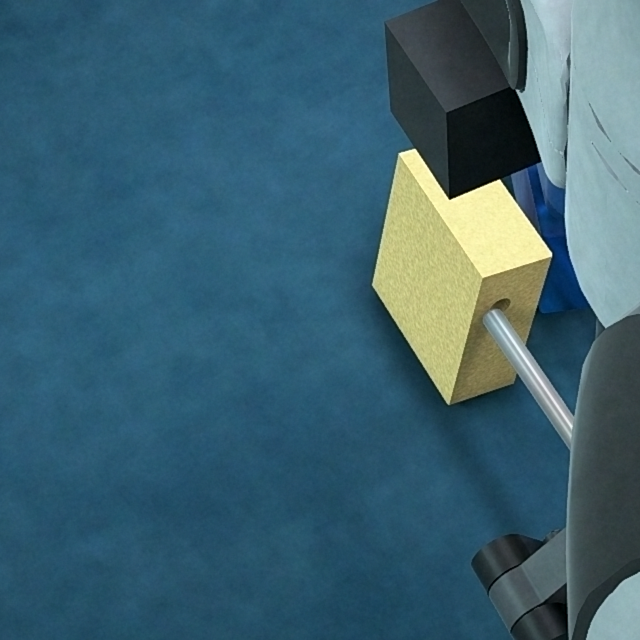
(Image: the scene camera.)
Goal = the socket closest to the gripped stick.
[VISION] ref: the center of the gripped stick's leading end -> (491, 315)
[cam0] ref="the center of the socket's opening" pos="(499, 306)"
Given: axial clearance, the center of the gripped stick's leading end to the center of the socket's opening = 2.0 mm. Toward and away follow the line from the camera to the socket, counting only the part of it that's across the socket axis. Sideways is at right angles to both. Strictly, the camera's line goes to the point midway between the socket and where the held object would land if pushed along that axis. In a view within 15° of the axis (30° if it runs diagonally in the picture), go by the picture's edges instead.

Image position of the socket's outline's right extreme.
(510, 299)
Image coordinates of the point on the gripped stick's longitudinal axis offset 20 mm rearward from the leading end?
(526, 366)
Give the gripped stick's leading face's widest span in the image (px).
22
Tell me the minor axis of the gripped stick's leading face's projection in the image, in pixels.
12
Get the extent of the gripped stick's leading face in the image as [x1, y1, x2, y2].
[481, 307, 500, 322]
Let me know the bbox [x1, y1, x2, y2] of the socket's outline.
[489, 298, 510, 315]
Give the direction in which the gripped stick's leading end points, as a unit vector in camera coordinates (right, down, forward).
[-0.42, -0.69, 0.60]
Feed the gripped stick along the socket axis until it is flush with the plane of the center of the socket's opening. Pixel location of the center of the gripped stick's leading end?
(487, 309)
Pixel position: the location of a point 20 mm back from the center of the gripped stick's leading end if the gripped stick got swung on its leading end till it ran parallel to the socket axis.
(527, 369)
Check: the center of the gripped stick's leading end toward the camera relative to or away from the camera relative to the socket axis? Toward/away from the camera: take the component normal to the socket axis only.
toward
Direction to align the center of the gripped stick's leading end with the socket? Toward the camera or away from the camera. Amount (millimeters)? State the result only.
2 mm away
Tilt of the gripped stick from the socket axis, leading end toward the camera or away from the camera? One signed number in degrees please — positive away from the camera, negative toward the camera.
4
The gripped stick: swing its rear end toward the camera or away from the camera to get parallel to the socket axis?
away
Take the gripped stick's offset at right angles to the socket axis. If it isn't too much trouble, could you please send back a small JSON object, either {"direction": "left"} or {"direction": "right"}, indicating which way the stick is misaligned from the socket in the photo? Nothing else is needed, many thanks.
{"direction": "left"}
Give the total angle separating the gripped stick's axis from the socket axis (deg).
4
